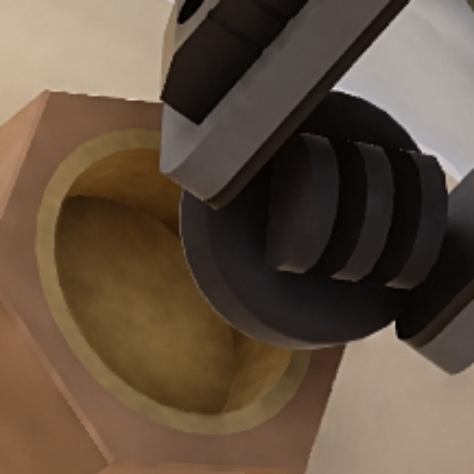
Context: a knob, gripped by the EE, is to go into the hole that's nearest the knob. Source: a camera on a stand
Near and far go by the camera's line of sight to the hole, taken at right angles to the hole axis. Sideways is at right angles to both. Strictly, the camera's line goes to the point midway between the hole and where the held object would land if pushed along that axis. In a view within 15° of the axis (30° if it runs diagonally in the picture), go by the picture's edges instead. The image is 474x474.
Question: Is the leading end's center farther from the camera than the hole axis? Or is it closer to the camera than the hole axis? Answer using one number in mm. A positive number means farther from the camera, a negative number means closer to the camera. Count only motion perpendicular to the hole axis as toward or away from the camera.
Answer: 10

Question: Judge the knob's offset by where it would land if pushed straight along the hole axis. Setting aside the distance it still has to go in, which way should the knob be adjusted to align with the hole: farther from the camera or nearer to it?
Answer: Nearer

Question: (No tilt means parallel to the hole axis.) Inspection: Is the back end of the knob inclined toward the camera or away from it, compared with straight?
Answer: The back end is inclined 19.4° toward the camera.

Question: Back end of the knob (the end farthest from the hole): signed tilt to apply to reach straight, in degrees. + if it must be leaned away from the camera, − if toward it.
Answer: 19.4°

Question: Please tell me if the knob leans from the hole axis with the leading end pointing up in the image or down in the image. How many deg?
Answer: up, 9.3°

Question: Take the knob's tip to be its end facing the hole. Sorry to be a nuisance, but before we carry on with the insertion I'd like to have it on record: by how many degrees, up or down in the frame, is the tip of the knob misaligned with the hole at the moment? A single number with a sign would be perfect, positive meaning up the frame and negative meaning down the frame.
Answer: +9.3°

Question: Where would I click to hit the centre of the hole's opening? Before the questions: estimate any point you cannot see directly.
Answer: x=177, y=280

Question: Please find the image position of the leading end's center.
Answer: x=292, y=224

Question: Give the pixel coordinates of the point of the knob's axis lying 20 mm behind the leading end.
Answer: x=376, y=204

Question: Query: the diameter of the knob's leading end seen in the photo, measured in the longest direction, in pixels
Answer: 254 px

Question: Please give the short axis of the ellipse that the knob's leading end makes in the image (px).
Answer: 227 px

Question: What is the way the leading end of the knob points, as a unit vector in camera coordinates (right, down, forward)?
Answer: [-0.36, 0.07, 0.93]

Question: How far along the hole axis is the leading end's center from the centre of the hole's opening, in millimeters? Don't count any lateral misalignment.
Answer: 9 mm

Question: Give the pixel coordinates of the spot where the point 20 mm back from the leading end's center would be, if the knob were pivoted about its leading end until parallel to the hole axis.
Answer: x=403, y=145

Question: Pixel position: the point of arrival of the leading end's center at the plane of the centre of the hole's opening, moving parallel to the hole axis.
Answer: x=245, y=257

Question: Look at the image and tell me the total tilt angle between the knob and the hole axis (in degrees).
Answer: 21.5°
